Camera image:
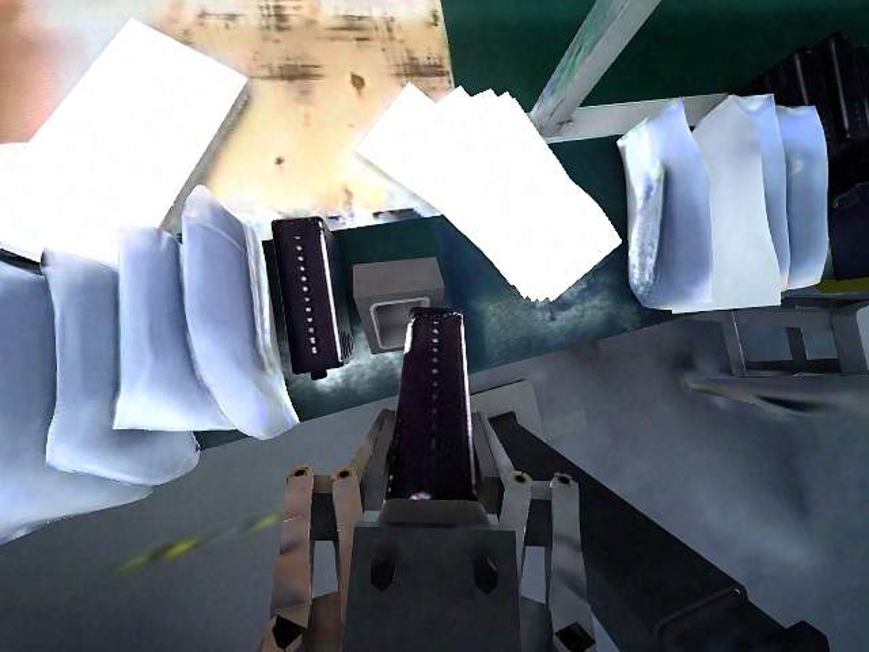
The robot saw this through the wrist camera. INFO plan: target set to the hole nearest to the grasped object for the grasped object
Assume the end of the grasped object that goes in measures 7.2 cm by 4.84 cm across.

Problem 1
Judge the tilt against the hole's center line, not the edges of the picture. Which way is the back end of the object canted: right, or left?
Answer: It's canted left.
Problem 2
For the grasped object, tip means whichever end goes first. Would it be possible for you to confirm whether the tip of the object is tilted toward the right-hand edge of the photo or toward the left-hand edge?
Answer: It is tilted toward the right-hand edge.
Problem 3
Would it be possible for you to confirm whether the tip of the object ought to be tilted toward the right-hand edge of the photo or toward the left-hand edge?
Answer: It ought to be tilted toward the left-hand edge.
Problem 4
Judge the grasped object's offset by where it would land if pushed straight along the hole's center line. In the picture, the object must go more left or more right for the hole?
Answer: More left
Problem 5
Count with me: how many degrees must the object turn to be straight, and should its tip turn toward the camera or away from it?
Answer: 11.4 degrees, toward the camera.
